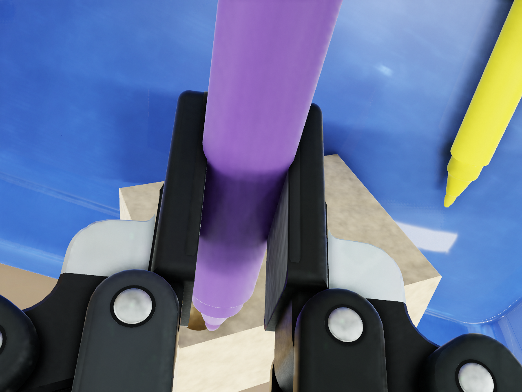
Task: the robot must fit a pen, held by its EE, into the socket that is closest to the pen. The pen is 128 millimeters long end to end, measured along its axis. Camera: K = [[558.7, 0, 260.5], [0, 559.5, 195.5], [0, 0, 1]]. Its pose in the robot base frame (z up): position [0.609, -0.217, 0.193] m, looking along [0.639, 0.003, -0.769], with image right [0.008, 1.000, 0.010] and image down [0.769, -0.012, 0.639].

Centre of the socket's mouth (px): x=197, y=318
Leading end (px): x=211, y=328
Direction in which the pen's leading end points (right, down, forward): [-0.16, 0.61, 0.78]
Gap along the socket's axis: 5 mm
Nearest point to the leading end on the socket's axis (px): x=198, y=308
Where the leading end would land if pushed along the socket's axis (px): x=210, y=338

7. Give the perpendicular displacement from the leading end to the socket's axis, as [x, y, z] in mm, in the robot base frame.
[-0.6, -4.0, -6.6]

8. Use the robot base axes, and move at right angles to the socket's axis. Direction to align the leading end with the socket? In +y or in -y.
-y

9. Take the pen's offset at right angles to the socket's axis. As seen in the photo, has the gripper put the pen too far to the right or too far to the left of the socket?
It has put it too far to the right.

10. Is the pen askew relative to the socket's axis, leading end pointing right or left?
Left

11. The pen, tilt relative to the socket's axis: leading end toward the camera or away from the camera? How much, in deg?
Away, 12.3°

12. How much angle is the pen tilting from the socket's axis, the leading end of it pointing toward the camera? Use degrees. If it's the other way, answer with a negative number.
-12.3

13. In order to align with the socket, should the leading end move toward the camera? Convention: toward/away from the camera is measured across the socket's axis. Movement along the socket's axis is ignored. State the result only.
No

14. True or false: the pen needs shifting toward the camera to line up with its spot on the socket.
False

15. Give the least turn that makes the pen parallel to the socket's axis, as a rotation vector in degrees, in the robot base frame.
[-2, -12, 1]
